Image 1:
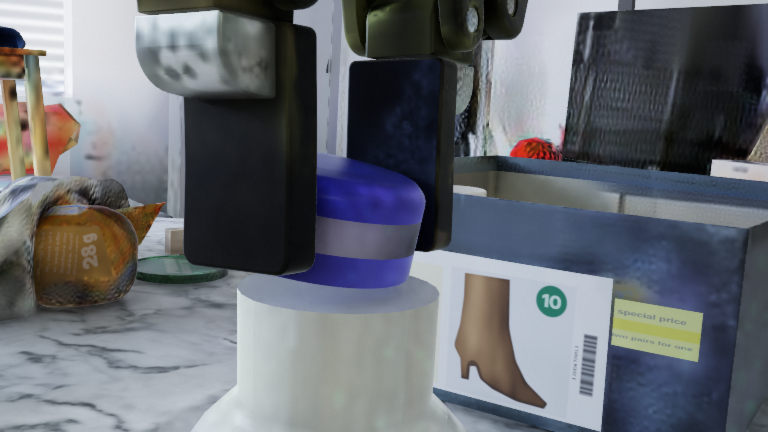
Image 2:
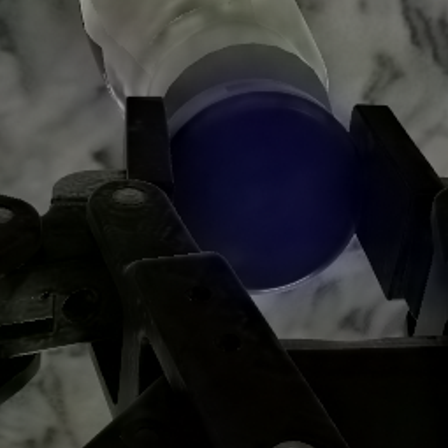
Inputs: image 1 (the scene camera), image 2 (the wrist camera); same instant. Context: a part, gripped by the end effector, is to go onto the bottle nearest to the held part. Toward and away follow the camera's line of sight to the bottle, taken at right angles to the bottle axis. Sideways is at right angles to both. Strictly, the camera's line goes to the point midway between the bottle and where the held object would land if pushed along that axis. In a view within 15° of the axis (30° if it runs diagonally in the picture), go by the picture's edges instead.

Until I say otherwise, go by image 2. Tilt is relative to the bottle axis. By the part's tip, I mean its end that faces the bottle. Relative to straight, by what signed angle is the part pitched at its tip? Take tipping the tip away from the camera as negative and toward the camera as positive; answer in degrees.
-9°

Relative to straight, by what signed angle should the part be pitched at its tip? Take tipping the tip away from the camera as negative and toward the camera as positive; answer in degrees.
+9°

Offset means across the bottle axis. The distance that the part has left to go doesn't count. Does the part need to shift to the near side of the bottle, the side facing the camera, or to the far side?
near

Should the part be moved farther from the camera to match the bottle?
No
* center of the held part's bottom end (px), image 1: (304, 256)
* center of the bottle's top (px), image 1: (339, 287)
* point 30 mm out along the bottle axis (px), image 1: (347, 118)
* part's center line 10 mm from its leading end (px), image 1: (314, 203)
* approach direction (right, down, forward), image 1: [-0.05, 0.99, 0.15]
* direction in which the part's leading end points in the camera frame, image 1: [-0.20, 0.97, 0.17]
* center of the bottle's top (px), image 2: (245, 129)
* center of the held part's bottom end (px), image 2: (249, 174)
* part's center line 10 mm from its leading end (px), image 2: (257, 188)
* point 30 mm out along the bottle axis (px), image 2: (280, 193)
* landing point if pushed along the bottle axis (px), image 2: (244, 165)
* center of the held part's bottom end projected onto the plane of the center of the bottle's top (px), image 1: (303, 280)

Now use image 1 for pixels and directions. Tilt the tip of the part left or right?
Right

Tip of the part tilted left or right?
Left

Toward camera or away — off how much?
4.2 mm away from the camera.

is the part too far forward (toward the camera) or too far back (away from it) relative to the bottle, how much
too far back, 4.2 mm
